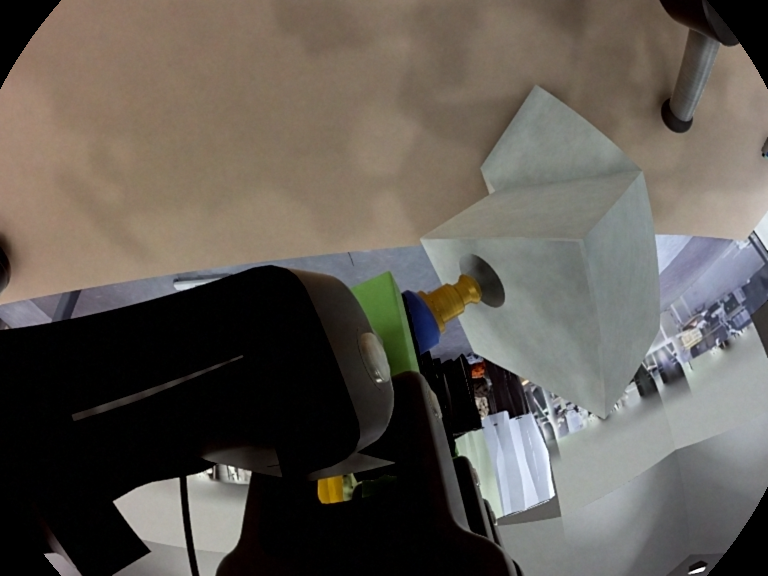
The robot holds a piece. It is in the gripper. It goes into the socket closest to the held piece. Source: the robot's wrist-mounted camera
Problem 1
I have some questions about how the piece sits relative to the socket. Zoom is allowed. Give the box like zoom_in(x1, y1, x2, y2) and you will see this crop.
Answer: zoom_in(420, 220, 590, 390)
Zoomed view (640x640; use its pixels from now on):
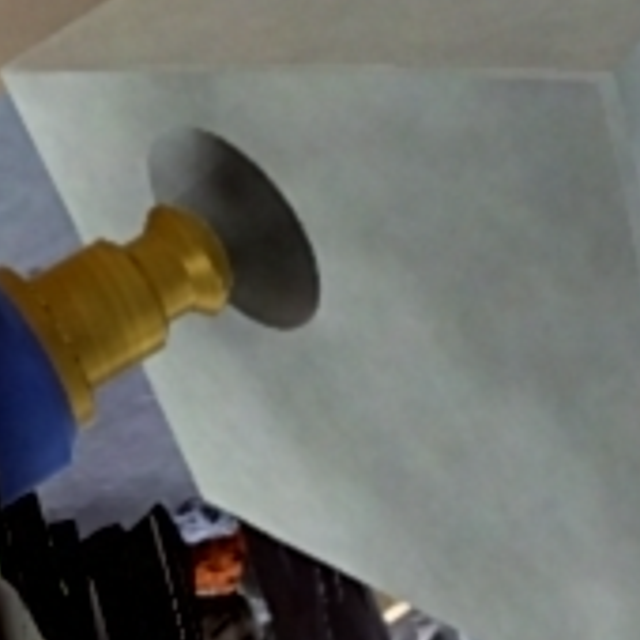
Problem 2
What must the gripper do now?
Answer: Tilt the piece's back end 6.0° down in the image and 5.6° towards the camera, pivoting on its leading end. Shift the piece 2.1 mm away from the camera. Then guide it straight in.
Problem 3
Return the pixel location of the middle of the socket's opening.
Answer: (230, 230)
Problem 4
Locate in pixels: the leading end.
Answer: (204, 248)
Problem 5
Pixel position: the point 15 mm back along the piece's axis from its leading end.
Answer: (47, 343)
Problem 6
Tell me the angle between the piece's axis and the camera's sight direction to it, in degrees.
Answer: 68.3°
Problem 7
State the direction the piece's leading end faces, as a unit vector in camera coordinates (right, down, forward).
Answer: [0.87, -0.48, 0.11]
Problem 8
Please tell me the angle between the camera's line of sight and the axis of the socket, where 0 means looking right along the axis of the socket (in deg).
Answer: 61.0°
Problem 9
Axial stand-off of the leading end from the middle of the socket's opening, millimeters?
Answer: 4.0 mm
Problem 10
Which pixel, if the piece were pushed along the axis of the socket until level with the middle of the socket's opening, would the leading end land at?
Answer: (239, 221)
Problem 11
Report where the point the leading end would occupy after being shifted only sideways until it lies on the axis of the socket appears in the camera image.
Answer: (196, 257)
